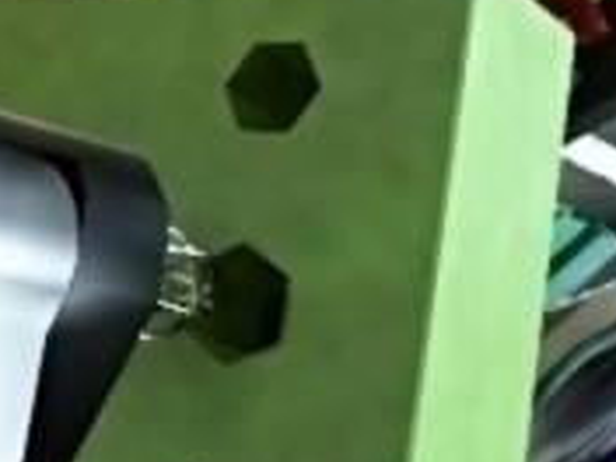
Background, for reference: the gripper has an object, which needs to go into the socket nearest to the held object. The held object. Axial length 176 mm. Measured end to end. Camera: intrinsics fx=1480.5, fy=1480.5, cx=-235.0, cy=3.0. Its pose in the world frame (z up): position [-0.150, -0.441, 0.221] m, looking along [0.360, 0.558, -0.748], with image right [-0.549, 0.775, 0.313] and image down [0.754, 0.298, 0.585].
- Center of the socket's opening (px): [234, 303]
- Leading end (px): [206, 292]
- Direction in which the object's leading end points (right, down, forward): [0.86, 0.28, 0.43]
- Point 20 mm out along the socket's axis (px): [159, 271]
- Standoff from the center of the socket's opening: 2.6 mm
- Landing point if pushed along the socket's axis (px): [215, 296]
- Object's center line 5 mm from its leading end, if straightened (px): [188, 285]

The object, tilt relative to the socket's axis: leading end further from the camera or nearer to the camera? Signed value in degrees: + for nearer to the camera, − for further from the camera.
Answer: 10

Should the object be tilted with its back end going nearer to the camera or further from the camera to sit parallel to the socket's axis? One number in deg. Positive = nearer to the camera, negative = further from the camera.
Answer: 10

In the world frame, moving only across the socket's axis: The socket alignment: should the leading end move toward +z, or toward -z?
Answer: +z

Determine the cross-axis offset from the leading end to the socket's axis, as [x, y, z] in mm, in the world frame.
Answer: [-1.8, 0.1, 3.1]

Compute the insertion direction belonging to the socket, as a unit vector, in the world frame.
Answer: [0.07, 1.00, 0.00]

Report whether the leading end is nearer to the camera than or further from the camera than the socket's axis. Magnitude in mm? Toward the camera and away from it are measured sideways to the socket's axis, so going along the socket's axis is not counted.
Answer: Further, 3.5 mm

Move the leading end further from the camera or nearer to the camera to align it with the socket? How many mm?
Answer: Nearer, 3.5 mm
